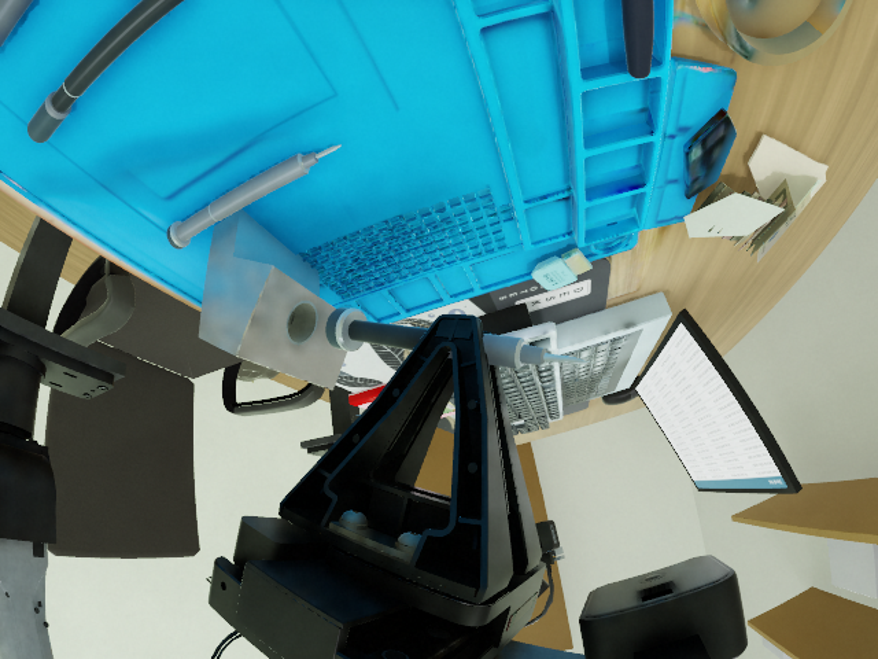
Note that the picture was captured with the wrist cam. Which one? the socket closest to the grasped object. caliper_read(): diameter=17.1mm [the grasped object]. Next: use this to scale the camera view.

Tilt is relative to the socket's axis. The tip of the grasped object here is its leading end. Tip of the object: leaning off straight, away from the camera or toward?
Away

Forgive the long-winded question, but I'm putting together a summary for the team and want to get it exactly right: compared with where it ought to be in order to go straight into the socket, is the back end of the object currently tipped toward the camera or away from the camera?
Toward

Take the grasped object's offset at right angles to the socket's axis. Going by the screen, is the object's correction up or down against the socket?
The correction is down on the screen.

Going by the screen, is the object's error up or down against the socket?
The error is up on the screen.

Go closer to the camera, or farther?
Farther.

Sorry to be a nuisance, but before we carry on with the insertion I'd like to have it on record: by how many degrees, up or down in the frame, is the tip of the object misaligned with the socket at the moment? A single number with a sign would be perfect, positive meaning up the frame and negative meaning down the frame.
-6°
